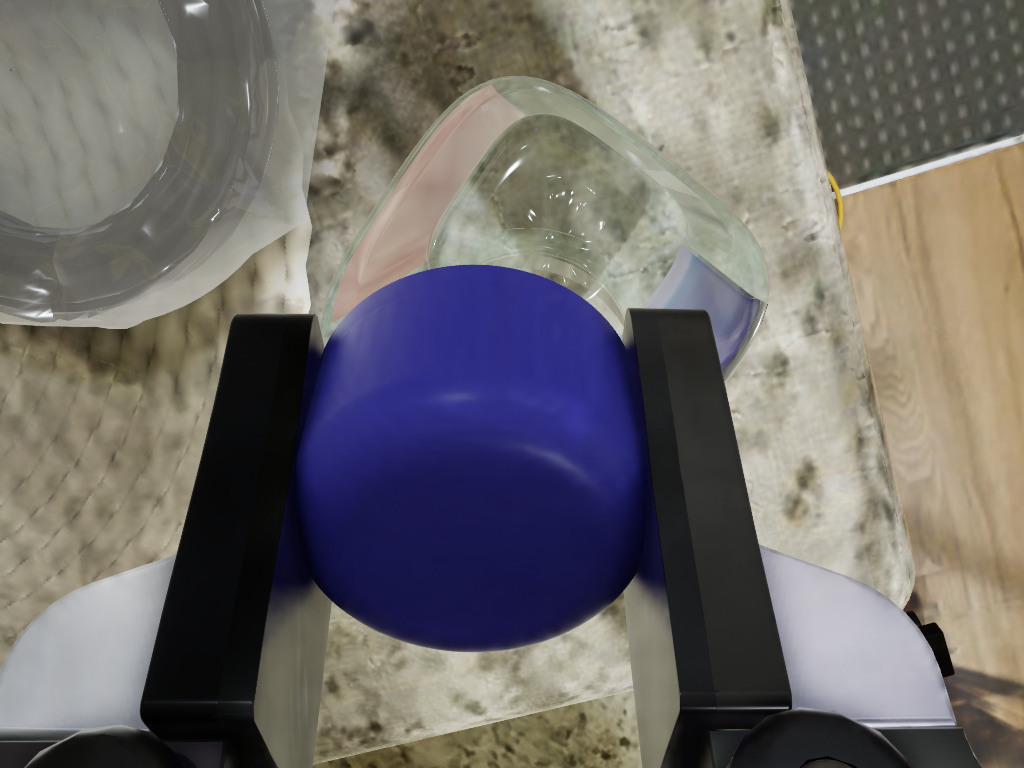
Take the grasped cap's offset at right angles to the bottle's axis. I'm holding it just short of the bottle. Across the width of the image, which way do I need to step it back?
To the right.

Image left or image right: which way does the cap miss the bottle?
Image left

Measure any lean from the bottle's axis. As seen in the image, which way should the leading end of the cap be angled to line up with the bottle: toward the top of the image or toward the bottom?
bottom

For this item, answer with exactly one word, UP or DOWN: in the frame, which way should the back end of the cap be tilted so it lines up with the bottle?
UP

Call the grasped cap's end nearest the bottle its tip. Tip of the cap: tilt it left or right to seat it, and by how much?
Right by 4.6°
